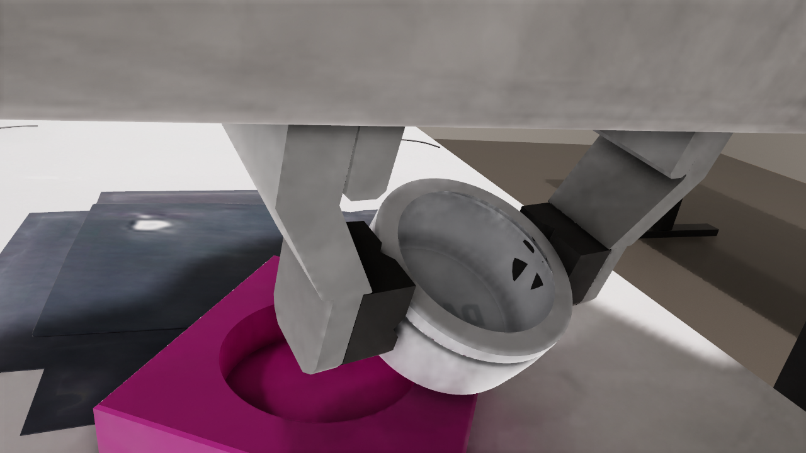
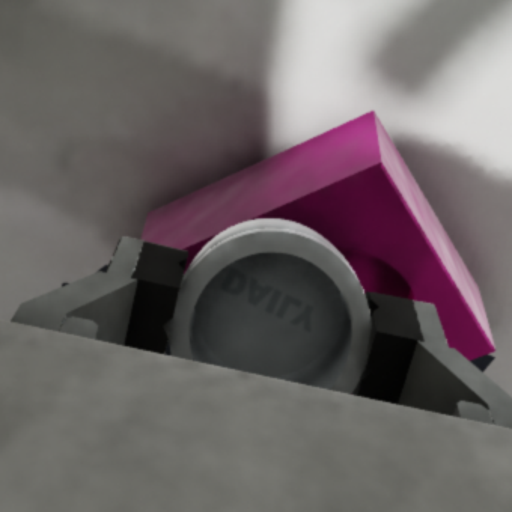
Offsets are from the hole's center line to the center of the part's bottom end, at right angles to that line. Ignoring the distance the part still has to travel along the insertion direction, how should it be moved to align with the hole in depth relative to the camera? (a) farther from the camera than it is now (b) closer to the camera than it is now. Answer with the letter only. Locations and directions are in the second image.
a

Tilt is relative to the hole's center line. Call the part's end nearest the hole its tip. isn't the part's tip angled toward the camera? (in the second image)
no

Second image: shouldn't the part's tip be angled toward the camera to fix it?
yes

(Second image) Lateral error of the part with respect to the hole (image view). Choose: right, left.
Left

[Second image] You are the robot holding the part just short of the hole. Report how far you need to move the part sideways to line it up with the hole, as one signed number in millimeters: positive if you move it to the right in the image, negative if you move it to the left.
+14.3 mm

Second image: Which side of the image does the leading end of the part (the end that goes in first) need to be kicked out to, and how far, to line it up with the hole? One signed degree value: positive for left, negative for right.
-4°

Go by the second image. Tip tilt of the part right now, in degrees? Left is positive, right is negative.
+4°

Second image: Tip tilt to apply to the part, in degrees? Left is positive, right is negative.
-4°
